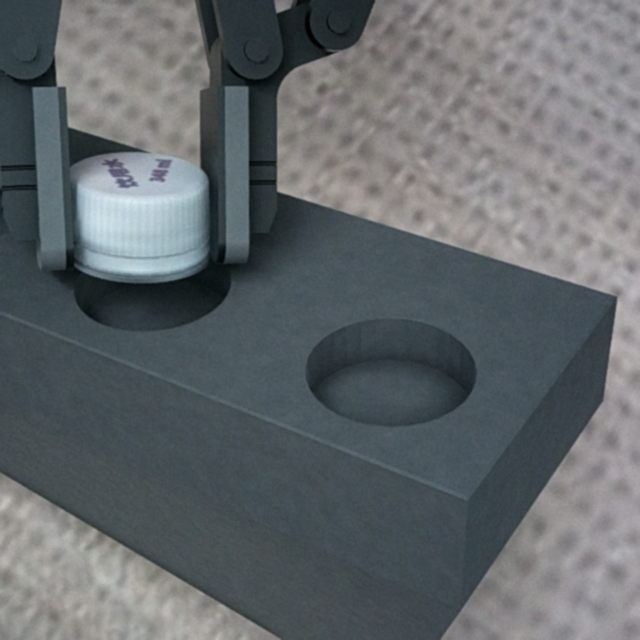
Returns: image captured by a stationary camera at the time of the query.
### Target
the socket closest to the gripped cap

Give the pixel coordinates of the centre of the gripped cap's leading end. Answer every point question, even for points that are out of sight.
(139,254)
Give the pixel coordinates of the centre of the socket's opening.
(152,283)
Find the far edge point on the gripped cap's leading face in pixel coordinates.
(134,228)
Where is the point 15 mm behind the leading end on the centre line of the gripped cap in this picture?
(140,189)
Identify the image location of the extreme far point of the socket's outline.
(147,241)
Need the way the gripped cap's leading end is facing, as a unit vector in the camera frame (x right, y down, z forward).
[-0.07, 0.90, 0.42]
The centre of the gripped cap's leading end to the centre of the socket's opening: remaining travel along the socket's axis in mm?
7 mm
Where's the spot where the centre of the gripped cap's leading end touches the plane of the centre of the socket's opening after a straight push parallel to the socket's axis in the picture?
(142,280)
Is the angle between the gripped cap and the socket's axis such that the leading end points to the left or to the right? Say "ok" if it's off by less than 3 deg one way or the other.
left
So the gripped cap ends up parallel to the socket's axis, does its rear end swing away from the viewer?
no
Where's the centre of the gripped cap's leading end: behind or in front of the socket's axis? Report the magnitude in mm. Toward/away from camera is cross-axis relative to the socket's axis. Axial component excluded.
behind, 2 mm
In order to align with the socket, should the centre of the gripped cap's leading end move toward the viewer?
yes
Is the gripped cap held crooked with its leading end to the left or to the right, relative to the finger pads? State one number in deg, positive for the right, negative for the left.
0
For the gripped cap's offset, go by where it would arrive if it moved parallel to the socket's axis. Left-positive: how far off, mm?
2 mm
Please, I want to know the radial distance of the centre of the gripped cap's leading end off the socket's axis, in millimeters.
3 mm
